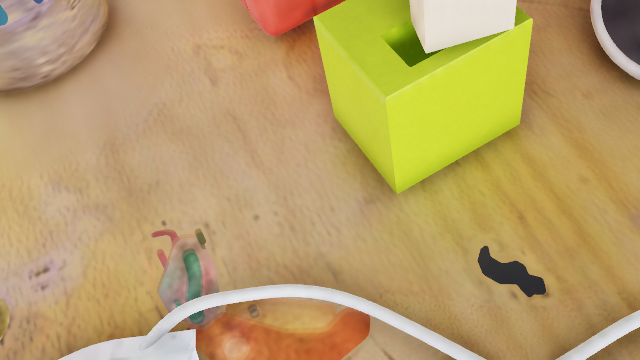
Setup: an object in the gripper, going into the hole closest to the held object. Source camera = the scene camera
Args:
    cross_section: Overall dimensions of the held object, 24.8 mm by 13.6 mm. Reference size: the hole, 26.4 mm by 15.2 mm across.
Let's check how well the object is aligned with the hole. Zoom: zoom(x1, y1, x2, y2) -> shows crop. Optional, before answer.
zoom(340, 0, 580, 240)
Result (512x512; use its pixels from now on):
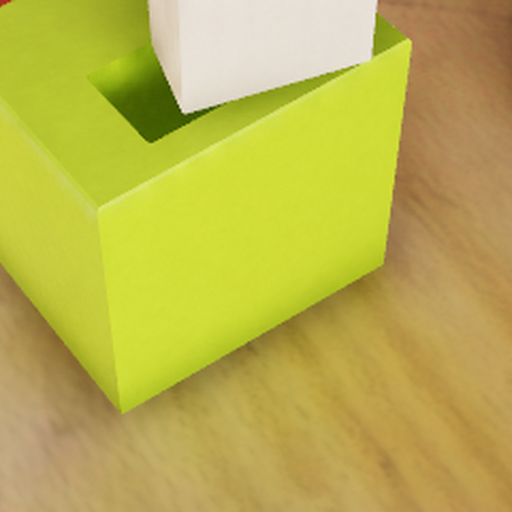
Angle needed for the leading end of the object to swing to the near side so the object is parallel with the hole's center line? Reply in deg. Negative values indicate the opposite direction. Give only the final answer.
1
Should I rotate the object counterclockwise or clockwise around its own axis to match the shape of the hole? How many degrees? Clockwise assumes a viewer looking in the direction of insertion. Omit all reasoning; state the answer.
counterclockwise, 17°
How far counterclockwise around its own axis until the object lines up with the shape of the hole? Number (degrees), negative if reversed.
17
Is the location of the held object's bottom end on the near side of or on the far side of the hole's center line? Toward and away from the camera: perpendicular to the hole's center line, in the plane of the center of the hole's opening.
far side
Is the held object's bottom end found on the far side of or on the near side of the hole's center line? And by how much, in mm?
far side, 1.1 mm
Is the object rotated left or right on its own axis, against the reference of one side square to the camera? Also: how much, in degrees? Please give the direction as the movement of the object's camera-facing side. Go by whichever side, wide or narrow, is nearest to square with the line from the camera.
right, 20°
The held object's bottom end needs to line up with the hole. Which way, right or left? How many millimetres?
left, 7.2 mm
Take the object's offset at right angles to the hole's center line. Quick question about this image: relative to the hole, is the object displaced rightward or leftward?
It's displaced rightward.
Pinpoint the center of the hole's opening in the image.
(202, 63)
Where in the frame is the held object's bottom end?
(259, 52)
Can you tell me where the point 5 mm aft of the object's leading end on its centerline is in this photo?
(259, 23)
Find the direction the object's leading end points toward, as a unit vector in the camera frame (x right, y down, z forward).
[0.16, 0.54, 0.83]
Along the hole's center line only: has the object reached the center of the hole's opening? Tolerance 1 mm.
yes
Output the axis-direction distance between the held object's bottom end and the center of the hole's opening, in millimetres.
0.5 mm
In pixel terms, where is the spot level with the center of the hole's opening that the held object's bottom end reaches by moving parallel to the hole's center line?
(259, 55)
